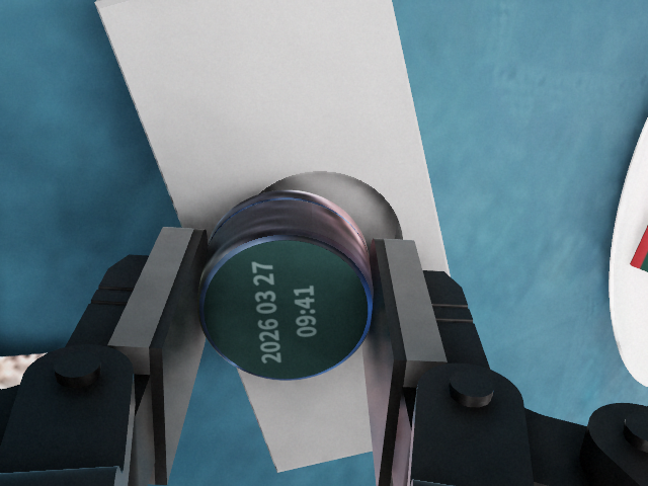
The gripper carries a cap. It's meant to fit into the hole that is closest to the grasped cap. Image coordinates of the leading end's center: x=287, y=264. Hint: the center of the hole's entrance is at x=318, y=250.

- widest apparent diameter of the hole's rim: 169 px
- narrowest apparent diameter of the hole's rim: 149 px
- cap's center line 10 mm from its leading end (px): x=286, y=294
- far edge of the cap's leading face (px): x=290, y=331
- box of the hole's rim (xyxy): [233, 171, 403, 321]
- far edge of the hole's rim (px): x=320, y=321
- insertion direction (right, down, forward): [-0.04, -0.46, 0.89]
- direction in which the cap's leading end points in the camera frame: [-0.03, -0.47, 0.88]
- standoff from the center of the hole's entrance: 2.1 mm
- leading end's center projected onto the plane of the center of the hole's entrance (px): x=287, y=258
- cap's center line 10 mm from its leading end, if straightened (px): x=287, y=293
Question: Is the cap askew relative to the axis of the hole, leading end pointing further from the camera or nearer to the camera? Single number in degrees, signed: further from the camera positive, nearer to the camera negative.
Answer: -0.5
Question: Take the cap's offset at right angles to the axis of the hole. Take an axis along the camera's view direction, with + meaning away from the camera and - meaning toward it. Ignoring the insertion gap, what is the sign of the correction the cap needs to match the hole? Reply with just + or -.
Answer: -
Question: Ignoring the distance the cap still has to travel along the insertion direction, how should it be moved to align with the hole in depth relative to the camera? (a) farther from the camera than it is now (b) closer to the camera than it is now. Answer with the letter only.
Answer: b
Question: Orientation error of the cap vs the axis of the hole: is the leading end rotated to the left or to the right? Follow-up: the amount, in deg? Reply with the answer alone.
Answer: 0.7° right
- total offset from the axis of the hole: 5.8 mm
